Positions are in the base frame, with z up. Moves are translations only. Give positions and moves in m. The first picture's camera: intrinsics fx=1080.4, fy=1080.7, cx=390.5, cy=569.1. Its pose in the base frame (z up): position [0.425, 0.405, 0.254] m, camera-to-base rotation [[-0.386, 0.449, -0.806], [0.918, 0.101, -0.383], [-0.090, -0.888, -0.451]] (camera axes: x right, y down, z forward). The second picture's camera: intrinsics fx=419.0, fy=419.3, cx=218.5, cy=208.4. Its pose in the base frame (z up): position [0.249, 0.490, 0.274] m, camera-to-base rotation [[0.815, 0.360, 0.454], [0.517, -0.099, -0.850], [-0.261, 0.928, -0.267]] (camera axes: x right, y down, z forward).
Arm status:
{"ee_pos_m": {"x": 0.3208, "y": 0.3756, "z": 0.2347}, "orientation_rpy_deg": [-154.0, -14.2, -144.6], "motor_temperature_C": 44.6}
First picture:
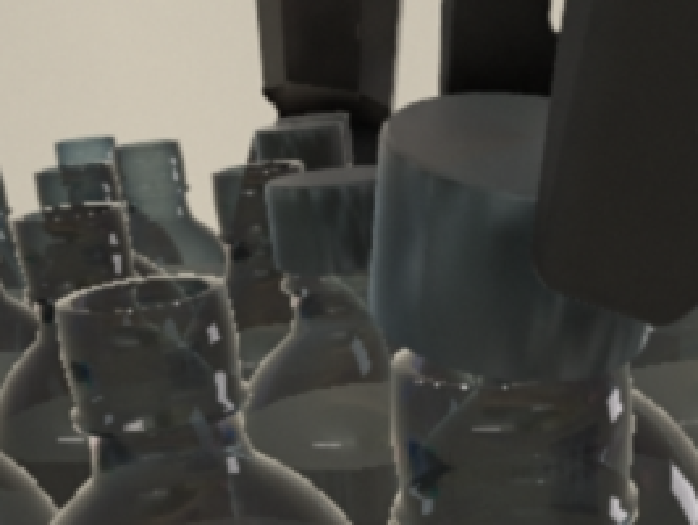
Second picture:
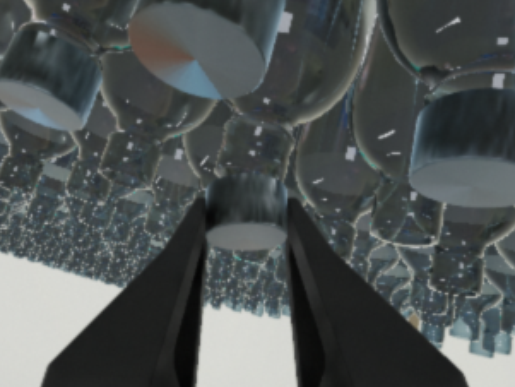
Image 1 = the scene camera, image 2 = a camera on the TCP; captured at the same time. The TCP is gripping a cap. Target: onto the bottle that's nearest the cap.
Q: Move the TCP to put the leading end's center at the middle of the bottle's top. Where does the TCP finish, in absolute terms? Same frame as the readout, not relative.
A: {"x": 0.3204, "y": 0.3753, "z": 0.2301}
